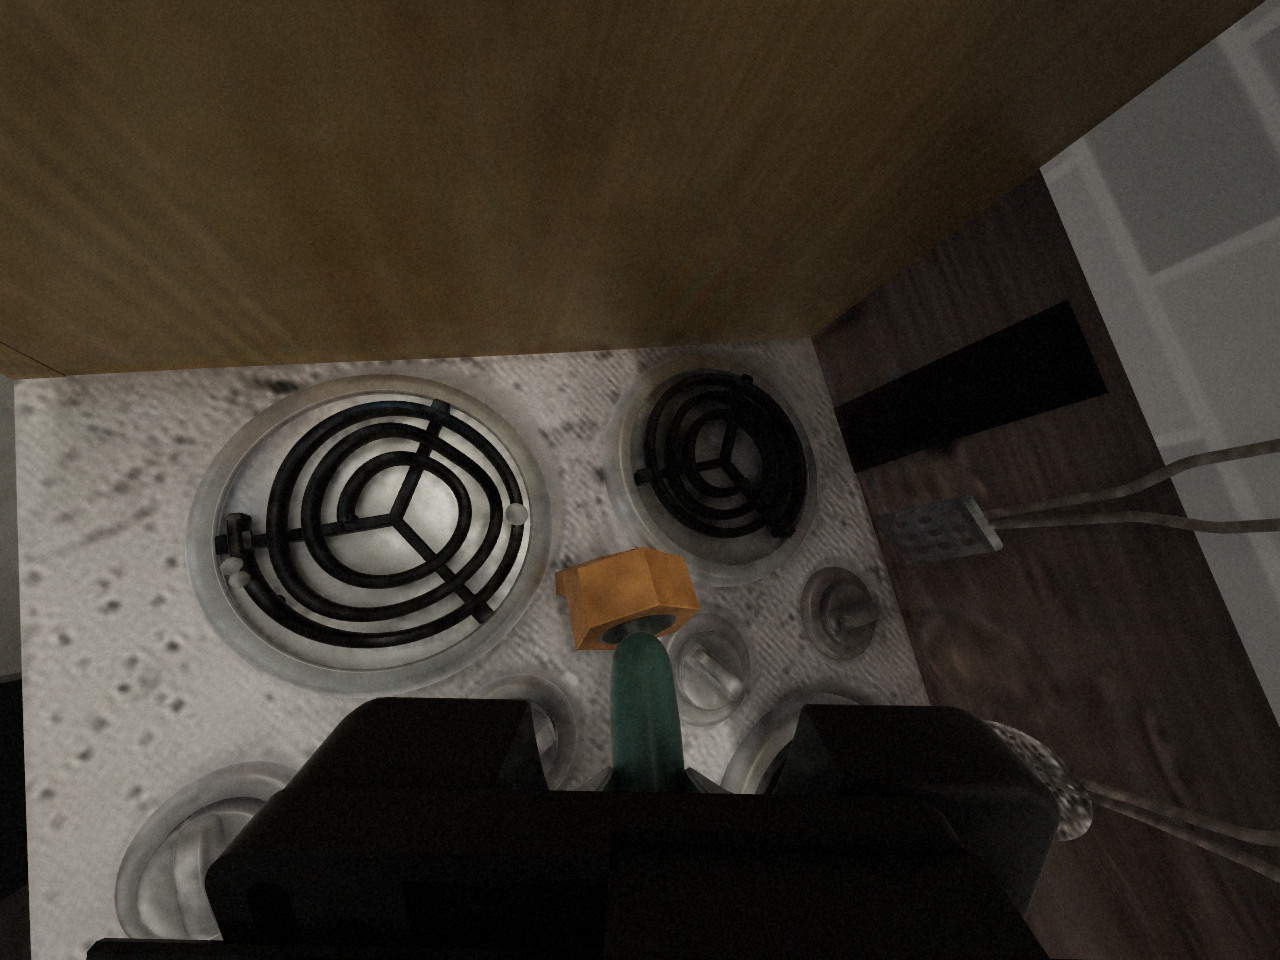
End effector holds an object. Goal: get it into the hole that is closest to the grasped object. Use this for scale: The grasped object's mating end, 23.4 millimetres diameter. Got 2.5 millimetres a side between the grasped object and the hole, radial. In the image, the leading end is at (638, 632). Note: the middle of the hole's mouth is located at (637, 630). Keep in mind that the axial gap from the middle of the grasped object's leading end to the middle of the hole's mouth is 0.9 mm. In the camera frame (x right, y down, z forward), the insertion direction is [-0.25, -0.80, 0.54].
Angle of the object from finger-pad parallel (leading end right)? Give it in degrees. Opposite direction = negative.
-6

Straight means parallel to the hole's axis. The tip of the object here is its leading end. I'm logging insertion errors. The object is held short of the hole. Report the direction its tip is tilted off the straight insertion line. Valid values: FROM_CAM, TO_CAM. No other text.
FROM_CAM

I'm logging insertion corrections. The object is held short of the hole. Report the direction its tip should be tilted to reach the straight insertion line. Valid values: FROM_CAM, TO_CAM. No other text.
TO_CAM

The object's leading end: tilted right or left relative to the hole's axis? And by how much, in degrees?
10° right

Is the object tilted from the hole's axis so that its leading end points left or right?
right
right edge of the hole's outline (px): (673, 620)
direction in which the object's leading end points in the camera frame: [-0.08, -0.77, 0.63]
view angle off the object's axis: 70°
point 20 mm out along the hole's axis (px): (651, 684)
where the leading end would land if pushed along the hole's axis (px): (637, 630)
